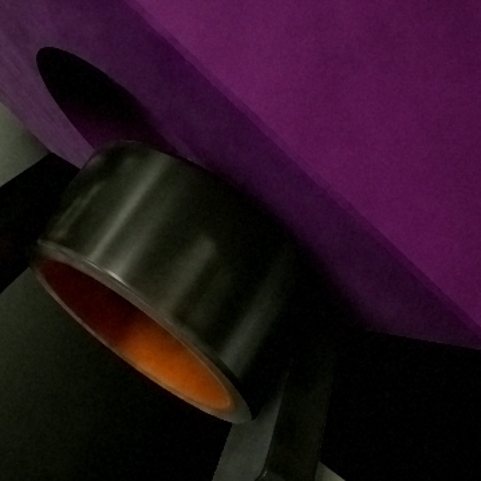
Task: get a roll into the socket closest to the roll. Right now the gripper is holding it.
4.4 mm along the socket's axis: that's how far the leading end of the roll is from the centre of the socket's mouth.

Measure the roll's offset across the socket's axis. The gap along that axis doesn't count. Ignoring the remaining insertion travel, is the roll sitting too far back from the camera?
No.

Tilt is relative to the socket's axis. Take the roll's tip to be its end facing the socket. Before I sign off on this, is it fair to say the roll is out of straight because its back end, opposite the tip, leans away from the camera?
No

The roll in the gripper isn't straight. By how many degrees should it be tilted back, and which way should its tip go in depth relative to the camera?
9°, tip toward the camera

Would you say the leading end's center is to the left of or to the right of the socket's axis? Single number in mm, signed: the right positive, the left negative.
19.3

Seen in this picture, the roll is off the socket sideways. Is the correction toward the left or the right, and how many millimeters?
Toward the left, 19.3 mm

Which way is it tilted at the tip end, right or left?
left

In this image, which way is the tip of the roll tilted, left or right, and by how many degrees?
Left, 6 degrees
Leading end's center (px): [198, 229]
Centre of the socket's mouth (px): [132, 148]
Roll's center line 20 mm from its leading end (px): [134, 318]
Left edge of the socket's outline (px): [36, 59]
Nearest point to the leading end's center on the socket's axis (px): [116, 164]
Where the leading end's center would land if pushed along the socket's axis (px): [215, 212]
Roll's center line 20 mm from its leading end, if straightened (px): [122, 311]
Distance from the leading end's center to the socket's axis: 20.6 mm
